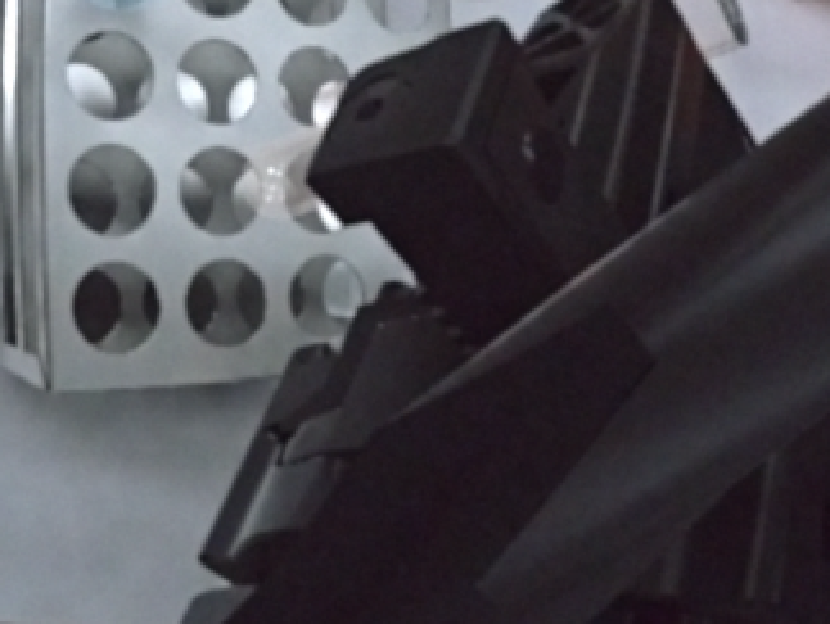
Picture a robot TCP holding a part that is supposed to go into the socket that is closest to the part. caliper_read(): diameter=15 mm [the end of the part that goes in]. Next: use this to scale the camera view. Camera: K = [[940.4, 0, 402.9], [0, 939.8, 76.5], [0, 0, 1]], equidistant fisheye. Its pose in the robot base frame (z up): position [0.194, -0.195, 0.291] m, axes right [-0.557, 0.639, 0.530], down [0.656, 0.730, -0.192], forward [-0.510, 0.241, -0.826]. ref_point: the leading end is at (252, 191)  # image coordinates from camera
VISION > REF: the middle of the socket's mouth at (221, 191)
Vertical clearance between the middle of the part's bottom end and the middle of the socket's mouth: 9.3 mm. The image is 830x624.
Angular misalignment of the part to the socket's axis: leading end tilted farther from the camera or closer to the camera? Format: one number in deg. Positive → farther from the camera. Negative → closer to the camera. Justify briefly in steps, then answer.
If it were straight, the part would be seen about 24° from end-on
It's seen about 52° from end-on
Its rear end leans 52 - 24 = 28° farther from the camera, so its leading end points closer to the camera
=> -28
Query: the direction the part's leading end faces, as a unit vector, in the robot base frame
[0.46, -0.16, -0.87]
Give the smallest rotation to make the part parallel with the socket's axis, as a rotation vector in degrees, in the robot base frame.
[10, 28, 0]
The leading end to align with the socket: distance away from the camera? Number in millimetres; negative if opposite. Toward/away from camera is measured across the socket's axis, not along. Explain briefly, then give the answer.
Leading end at (252, 191), socket at (221, 191)
Gap along the axis ≈ 9.3 mm
Pushed straight in, it lands at (235, 195)
Its miss has a component of 12.7 px farther from the camera
Scale that way ≈ 4.41 px/mm
Offset = 12.7 / 4.41 = 2.9 mm
=> -2.9
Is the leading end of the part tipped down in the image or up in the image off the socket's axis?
Down
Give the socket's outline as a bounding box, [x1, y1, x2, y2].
[179, 148, 261, 235]
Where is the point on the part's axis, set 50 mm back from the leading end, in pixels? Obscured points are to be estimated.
(465, 107)
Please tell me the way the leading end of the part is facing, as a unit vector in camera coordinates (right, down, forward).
[-0.82, 0.35, 0.45]
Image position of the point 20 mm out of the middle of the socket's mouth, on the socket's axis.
(259, 182)
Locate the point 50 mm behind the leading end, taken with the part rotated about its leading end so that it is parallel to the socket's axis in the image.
(379, 163)
